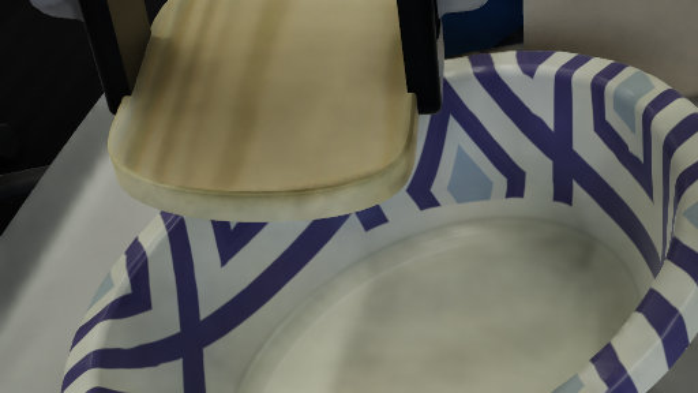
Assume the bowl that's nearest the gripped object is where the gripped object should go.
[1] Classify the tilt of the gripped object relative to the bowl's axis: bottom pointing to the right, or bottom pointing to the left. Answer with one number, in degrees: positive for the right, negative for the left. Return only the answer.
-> -13
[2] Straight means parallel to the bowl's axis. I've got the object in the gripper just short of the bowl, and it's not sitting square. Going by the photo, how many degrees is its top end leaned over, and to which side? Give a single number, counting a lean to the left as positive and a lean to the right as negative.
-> -13°
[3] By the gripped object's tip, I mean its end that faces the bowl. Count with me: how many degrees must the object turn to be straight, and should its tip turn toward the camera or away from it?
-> 15 degrees, toward the camera.
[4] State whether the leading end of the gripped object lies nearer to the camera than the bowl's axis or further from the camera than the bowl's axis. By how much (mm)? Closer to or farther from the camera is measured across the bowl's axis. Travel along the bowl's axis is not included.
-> further, 34.5 mm
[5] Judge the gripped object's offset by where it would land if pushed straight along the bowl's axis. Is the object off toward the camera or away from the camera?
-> away from the camera
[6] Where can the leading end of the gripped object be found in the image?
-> [276, 111]
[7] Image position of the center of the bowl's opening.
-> [373, 256]
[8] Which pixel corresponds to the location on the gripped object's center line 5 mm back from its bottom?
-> [272, 94]
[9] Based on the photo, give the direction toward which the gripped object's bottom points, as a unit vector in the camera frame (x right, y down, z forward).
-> [0.10, 0.71, 0.70]
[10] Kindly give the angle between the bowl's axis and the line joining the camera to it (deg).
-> 56°
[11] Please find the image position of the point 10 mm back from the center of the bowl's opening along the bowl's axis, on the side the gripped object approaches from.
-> [354, 220]
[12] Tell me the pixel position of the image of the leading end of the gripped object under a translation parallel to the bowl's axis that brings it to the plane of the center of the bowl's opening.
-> [318, 191]
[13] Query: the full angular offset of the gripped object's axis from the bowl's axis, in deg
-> 20°
